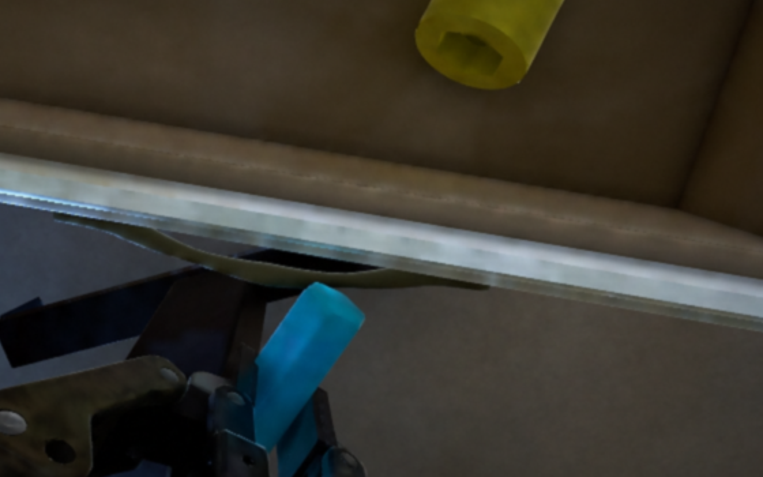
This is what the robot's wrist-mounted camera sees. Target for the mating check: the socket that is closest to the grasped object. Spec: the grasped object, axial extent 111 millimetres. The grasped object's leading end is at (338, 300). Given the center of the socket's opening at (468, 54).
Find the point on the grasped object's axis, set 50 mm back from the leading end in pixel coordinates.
(256, 418)

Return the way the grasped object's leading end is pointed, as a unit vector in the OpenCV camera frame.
[0.50, -0.80, -0.31]

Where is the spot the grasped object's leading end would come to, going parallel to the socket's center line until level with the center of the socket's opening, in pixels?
(470, 50)

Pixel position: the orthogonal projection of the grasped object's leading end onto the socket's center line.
(338, 301)

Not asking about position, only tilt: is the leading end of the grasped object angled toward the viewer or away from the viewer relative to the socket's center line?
Toward

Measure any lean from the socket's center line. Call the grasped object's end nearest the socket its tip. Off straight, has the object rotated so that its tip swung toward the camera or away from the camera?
Toward the camera

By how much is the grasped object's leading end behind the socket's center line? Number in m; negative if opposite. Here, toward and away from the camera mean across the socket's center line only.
-0.003

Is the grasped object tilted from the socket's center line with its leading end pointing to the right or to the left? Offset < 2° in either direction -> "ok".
Right
